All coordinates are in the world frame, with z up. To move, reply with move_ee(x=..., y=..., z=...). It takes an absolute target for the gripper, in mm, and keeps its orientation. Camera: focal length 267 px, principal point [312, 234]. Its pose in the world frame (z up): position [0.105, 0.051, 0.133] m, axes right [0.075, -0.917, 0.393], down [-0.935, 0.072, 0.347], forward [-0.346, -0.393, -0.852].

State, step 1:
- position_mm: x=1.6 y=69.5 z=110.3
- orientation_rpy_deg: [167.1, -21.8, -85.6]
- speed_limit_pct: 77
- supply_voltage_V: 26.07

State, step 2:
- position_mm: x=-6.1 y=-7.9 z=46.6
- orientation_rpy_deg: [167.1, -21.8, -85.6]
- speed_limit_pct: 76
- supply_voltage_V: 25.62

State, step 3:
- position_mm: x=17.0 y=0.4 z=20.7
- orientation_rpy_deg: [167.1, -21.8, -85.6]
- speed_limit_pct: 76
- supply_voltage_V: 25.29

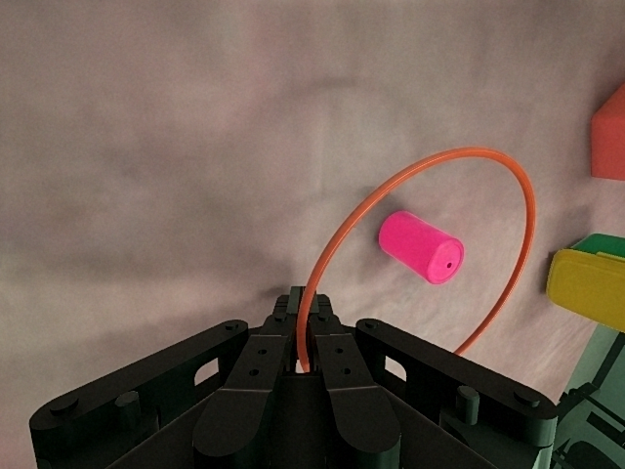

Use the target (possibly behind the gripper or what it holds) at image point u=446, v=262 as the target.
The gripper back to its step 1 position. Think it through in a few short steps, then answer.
Now at x=17.0 y=0.4 z=20.7
Move by x=-15.4 y=69.1 z=89.6
x: 17.0 - 15.4 = 1.6
y: 0.4 + 69.1 = 69.5
z: 20.7 + 89.6 = 110.3
Answer: move_ee(x=1.6, y=69.5, z=110.3)

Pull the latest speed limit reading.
76%
